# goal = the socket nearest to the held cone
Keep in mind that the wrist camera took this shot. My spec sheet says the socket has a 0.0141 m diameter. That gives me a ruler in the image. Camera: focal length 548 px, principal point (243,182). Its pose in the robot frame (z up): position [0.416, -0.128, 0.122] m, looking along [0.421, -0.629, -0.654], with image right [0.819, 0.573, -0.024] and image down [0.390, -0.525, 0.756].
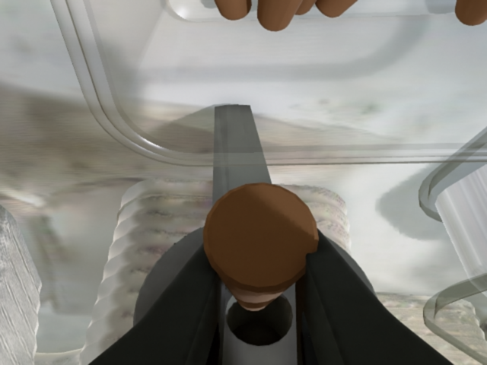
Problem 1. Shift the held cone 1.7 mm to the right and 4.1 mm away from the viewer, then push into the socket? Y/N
No. That move goes the wrong way. Tilt the held cone's back end 17° away from the viewer, pivoting on its leading end. Shift the held cone 1.7 mm to the right and 4.1 mm toward the viewer. Then slide it straight in.
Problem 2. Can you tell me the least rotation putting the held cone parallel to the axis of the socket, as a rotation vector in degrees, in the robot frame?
[-14, -9, -1]
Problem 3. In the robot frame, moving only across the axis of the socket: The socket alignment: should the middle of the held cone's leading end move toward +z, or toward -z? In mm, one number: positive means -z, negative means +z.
-4.3
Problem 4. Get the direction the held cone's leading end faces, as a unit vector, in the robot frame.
[0.53, -0.80, -0.29]
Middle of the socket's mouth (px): (259,313)
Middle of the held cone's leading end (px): (253,294)
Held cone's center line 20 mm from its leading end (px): (256,269)
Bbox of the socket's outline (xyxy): [225, 284, 292, 345]
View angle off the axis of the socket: 28°
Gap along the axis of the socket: 0.7 mm
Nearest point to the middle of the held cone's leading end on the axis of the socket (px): (259,312)
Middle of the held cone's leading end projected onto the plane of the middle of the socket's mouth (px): (253,295)
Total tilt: 17°
